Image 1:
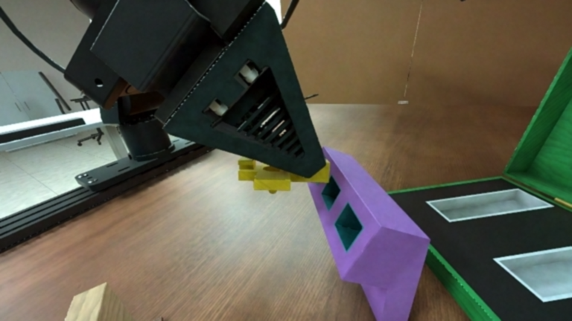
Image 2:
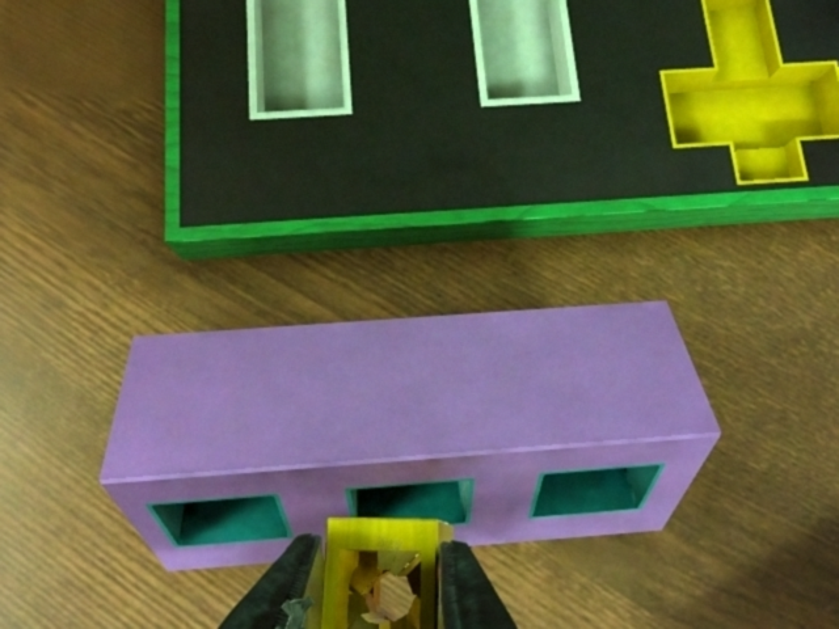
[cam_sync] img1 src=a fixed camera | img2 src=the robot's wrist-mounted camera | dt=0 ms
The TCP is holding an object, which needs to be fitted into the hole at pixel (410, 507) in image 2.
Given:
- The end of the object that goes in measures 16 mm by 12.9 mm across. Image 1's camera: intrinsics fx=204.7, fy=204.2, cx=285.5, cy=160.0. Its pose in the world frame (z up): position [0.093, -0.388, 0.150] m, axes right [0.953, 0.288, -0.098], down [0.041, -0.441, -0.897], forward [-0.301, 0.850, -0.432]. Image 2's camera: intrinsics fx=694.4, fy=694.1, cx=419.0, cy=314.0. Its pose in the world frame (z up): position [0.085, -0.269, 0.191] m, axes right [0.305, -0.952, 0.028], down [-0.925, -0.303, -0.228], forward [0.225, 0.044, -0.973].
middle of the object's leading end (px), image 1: (327, 169)
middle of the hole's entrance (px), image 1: (330, 192)
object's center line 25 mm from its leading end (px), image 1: (288, 168)
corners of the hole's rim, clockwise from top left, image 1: (331, 175), (340, 190), (328, 210), (321, 193)
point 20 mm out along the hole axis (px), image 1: (303, 184)
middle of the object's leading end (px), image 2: (392, 521)
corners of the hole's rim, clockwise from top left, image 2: (349, 489), (469, 480), (465, 522), (357, 531)
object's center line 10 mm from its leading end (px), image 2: (390, 594)
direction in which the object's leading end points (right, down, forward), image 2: [0.03, -0.94, 0.34]
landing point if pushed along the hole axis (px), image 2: (389, 470)
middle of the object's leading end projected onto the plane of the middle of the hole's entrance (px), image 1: (338, 173)
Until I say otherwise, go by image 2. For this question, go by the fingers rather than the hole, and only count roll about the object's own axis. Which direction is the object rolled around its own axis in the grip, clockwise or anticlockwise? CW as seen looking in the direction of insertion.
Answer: anticlockwise
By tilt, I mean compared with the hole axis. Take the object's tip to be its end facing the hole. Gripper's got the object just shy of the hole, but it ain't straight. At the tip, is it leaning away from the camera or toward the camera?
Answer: Toward
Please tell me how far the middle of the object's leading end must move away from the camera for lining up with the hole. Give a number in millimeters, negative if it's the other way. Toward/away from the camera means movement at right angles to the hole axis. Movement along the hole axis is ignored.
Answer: 13.6
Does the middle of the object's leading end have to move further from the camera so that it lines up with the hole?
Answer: yes
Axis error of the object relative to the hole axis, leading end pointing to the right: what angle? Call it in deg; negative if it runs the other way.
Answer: 6
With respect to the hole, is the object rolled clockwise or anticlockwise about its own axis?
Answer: anticlockwise
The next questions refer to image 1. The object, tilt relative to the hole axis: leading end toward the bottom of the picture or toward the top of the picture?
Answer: up
